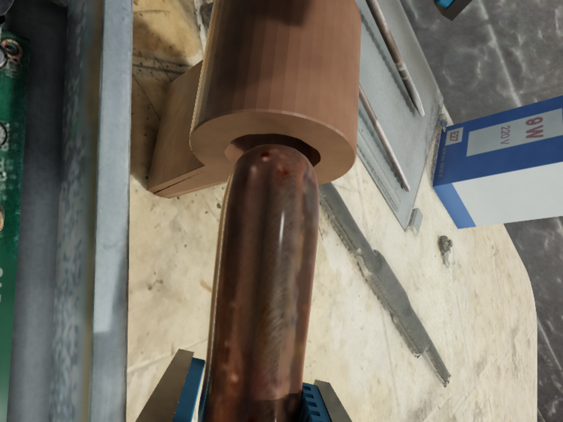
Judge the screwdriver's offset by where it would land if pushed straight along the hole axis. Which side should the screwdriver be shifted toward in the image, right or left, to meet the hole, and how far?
Left, 1 mm
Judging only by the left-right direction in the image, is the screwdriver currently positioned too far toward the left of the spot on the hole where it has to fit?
No
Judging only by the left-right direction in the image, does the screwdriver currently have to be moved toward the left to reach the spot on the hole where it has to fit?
Yes
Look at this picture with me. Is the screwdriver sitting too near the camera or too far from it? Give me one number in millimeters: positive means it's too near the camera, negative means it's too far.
+15 mm
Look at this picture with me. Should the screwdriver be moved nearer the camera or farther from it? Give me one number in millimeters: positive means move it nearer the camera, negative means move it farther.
-15 mm
